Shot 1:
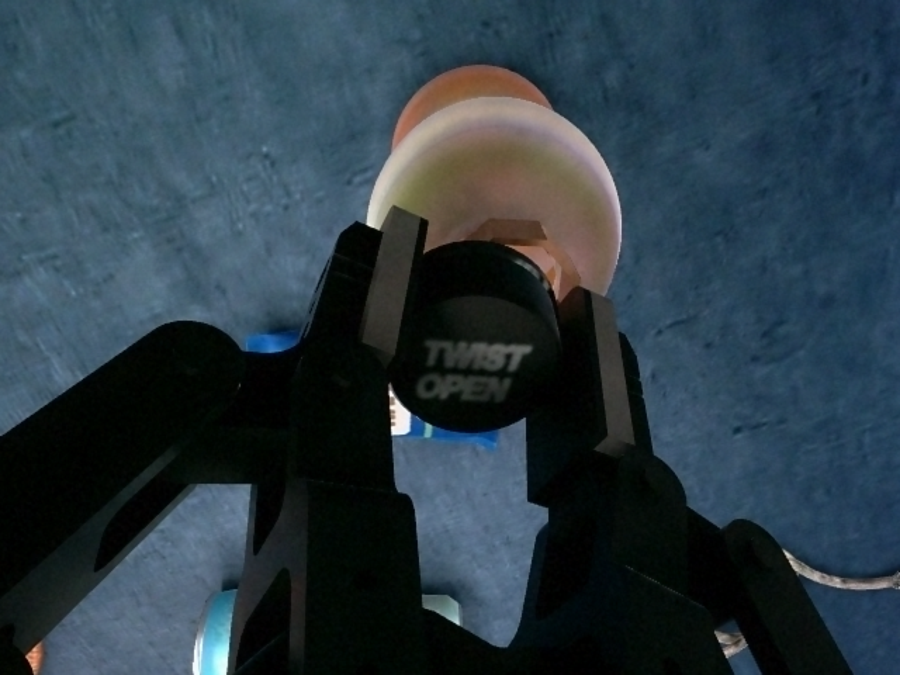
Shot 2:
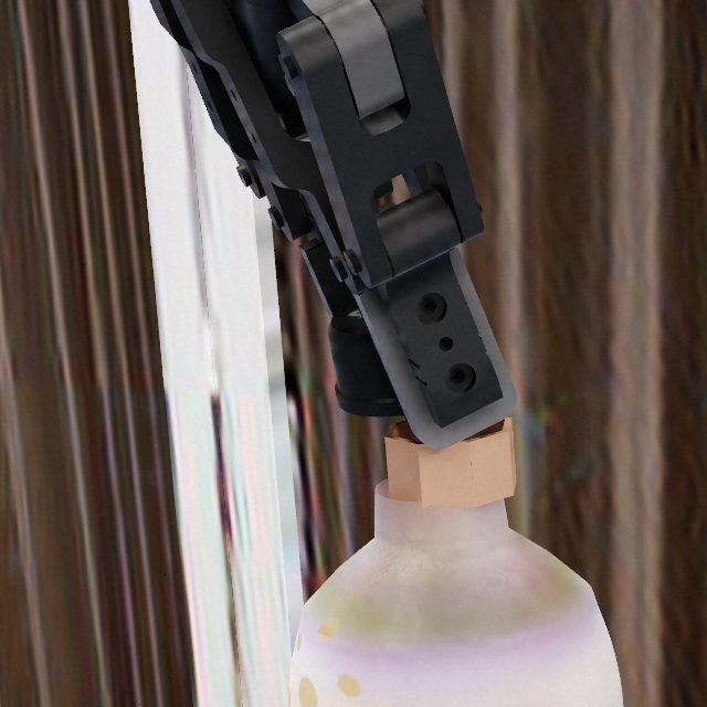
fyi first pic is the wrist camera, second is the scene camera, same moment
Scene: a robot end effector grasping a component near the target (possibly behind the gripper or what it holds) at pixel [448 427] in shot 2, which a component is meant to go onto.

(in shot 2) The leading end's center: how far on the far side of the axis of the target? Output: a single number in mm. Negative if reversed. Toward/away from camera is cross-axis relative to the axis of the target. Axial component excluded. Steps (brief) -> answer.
Shot 2: leading end at (414, 387), target at (448, 427)
Shot 1: leading end at (471, 317), target at (514, 300)
Let g be the gap along the axis, d the offset away from shot 2's camera, and s the offset to the right in shot 2
s ≈ -6.5 mm
In shot 2 it looks 8.8 mm out along the axis: 0.97 g + 0.24 d = 8.8
In shot 1 it looks 1.2 mm out along the axis: 0.39 g - 0.78 d - 0.5 s = 1.2
Solving: g = 7.5 mm, d = 6.4 mm
Final answer: 6.4
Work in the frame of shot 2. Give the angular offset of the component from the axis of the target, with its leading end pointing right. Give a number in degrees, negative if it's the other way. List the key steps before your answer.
Leading end at (414, 387)
10 mm back along its center line: (406, 342)
If it were straight, that would be at (411, 340)
The difference has a component of 5.4 px left
At about 4.83 px/mm, that's 5.4 / 4.83 = 1.1 mm
Its back end leans asin(1.1 / 10) = 6° that way, so its leading end points right
Final answer: 6
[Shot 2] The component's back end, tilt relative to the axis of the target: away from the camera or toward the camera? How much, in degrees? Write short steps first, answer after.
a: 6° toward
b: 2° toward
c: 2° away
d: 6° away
If it were straight, the component would be seen about 77° from end-on
It's seen about 71° from end-on
Its back end leans 77 - 71 = 6° toward the camera, so its leading end points away from the camera
Final answer: a
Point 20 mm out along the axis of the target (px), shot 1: (525, 342)
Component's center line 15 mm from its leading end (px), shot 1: (474, 363)
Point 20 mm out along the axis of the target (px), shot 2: (442, 332)
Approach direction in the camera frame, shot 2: [0.07, 0.97, 0.21]
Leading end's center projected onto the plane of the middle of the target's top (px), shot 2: (417, 422)
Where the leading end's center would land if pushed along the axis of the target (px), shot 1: (469, 303)
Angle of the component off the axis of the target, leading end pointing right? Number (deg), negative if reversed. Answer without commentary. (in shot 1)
2
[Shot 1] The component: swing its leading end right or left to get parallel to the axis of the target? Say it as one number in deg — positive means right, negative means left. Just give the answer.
-2
